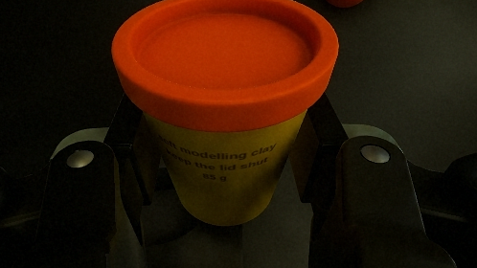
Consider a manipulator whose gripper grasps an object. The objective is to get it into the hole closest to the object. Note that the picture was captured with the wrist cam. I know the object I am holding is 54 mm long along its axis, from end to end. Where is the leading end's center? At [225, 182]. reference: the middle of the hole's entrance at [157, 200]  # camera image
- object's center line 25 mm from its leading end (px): [224, 132]
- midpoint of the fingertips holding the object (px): [223, 94]
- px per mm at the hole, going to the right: 2.5
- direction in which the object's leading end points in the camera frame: [0.02, 0.60, 0.80]
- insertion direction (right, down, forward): [0.03, 0.74, 0.67]
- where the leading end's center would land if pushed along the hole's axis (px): [225, 199]

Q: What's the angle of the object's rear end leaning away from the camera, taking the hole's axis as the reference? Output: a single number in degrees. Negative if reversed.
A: -10.9

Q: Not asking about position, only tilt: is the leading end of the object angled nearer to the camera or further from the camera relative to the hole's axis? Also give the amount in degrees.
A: 10.9 degrees further

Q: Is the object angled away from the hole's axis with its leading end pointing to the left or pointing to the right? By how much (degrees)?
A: 1.5 degrees right

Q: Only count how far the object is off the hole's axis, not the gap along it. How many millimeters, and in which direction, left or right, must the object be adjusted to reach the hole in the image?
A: 27.0 mm, left
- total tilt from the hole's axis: 11.0 degrees
